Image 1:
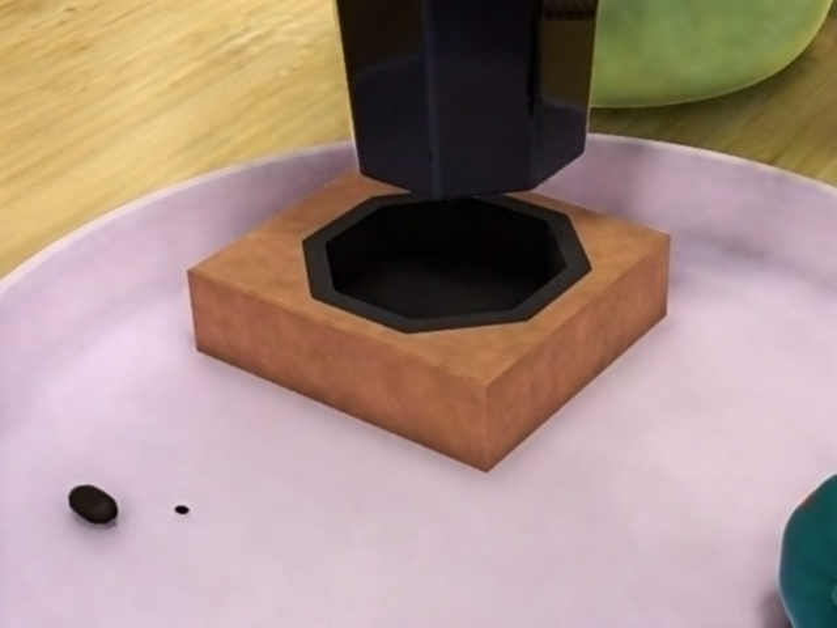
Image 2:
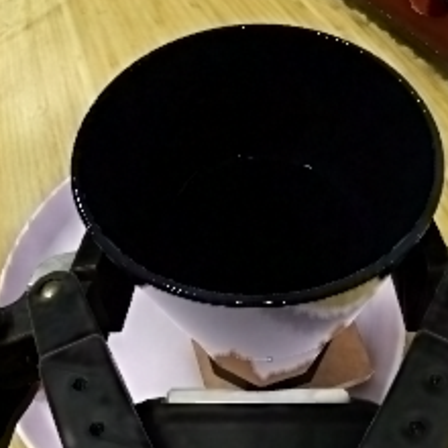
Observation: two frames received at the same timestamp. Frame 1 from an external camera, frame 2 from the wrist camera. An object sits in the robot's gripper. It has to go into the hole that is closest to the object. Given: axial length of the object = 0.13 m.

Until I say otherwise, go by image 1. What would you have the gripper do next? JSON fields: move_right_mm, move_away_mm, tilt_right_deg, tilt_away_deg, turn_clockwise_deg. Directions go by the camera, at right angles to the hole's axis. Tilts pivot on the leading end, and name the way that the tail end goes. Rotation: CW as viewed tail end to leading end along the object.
{"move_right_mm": -5.6, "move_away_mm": -3.7, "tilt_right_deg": 0, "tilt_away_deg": 0, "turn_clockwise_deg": 0}
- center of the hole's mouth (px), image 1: (444, 254)
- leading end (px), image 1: (466, 145)
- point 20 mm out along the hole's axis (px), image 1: (442, 178)
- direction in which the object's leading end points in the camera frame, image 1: [0.04, 0.84, 0.54]
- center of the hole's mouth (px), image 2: (266, 331)
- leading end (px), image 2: (265, 328)
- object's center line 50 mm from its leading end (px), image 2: (263, 285)
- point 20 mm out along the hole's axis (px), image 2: (265, 319)
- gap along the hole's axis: 26.4 mm
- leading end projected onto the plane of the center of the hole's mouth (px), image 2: (265, 343)
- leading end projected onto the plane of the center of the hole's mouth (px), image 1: (468, 246)
